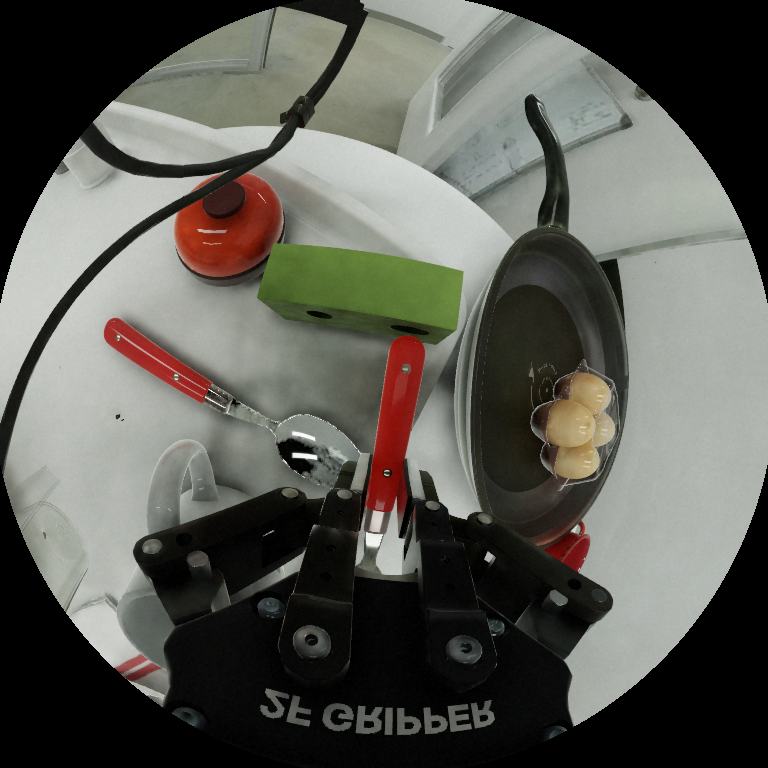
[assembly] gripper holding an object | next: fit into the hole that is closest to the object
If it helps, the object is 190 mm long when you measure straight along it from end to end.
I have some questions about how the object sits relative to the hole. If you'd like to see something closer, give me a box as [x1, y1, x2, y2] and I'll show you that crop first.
[330, 300, 490, 460]
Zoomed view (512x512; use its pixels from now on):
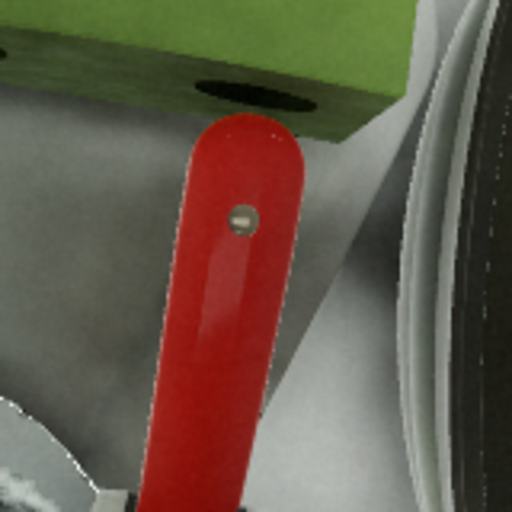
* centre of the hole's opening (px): (256,96)
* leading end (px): (256,115)
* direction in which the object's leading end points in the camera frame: [0.17, -0.98, 0.02]
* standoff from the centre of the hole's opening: 3.3 mm
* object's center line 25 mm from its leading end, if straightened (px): (228,279)
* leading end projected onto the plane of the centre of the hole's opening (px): (260,94)
